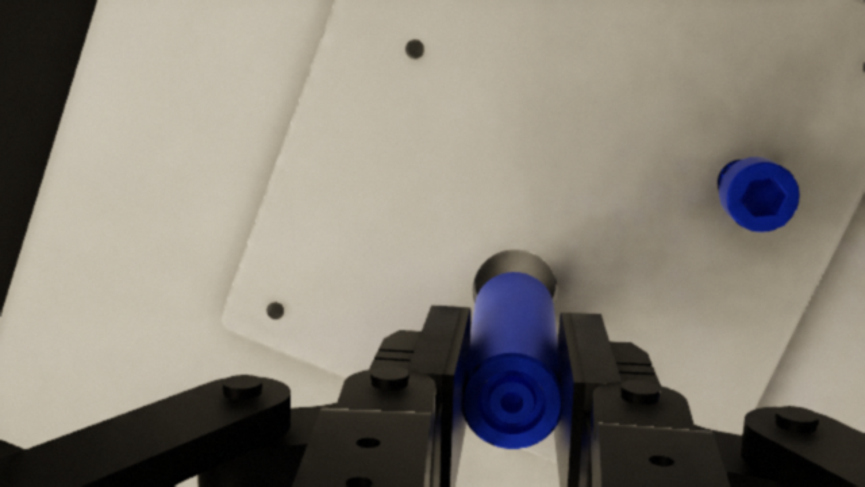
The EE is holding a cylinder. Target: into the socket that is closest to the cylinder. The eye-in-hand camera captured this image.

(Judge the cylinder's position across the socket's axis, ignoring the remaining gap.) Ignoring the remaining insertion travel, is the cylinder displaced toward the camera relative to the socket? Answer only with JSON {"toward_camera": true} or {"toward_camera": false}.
{"toward_camera": false}

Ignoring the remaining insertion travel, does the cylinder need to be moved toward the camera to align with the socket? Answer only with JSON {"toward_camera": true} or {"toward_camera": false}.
{"toward_camera": true}

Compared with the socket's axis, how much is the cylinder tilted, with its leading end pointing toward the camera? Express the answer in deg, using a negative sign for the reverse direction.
1

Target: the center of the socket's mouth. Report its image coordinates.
(515, 291)

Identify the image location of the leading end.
(514, 309)

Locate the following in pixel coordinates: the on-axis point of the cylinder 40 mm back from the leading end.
(512, 381)

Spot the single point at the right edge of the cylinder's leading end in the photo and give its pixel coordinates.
(554, 311)

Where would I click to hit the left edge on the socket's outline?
(473, 289)

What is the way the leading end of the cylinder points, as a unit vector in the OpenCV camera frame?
[0.08, -0.23, 0.97]

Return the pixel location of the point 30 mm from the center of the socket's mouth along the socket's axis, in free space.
(514, 334)

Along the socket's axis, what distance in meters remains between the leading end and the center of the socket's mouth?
Can't tell exactly from nearly end-on: about 0.0000 to 0.0150 m. A look from the side would settle it.

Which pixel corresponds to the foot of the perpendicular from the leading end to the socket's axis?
(515, 295)

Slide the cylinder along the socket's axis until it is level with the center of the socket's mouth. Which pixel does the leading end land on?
(514, 304)
